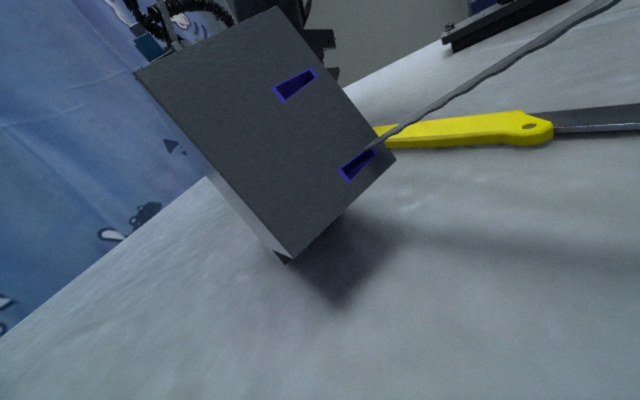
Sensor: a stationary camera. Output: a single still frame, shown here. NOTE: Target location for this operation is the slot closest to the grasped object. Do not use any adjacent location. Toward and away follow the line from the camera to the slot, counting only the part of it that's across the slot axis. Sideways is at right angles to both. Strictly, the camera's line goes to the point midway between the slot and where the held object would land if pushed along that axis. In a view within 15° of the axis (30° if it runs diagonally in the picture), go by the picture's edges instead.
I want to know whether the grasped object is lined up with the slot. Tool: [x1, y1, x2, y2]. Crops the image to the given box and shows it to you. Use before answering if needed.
[300, 80, 450, 230]
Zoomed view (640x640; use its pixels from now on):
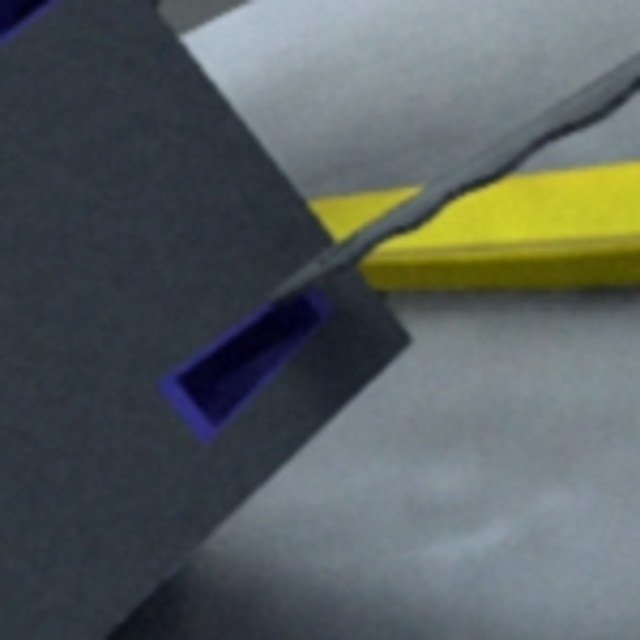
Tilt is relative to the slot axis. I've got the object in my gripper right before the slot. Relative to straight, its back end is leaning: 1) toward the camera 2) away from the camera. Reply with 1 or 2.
2
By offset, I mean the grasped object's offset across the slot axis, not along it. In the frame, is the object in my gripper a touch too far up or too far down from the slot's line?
up
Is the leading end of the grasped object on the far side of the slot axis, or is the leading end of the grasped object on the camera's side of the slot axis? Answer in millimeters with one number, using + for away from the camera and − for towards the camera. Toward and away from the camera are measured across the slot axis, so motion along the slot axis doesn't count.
5
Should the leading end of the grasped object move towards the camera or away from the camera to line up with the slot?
Towards
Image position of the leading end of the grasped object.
[281, 289]
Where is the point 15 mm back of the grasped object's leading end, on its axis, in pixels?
[421, 204]
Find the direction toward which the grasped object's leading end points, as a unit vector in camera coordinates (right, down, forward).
[-0.48, 0.21, 0.85]
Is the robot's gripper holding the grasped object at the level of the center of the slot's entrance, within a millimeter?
Yes
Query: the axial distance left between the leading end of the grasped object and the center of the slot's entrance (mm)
1
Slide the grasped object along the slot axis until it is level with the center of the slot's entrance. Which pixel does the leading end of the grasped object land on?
[278, 292]
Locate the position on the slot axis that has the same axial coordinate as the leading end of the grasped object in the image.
[260, 353]
